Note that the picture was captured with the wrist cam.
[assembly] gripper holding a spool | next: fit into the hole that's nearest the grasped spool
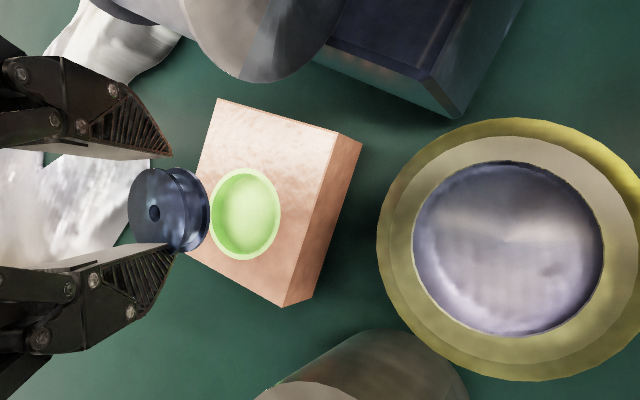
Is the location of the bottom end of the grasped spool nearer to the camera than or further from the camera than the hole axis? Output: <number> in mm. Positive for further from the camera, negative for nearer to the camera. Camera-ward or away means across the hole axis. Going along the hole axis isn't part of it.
+12
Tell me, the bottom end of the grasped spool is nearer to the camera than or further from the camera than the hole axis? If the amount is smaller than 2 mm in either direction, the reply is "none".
further
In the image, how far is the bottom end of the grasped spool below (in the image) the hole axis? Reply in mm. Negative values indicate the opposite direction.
-1
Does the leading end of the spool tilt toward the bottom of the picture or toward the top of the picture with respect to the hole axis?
up
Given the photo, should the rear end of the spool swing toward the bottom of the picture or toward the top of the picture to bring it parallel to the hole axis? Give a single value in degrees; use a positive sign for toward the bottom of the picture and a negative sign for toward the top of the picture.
-8
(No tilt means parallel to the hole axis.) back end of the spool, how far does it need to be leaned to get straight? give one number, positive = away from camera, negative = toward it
-4°
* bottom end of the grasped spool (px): [180, 210]
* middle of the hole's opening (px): [242, 213]
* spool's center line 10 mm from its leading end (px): [162, 212]
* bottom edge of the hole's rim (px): [240, 254]
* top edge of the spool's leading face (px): [177, 167]
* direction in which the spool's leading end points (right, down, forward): [0.53, -0.08, 0.85]
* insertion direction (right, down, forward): [0.47, 0.05, 0.88]
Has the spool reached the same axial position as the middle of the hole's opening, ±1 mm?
no
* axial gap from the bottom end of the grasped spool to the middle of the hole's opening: 31 mm
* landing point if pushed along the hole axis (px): [224, 211]
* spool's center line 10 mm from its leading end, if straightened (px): [163, 209]
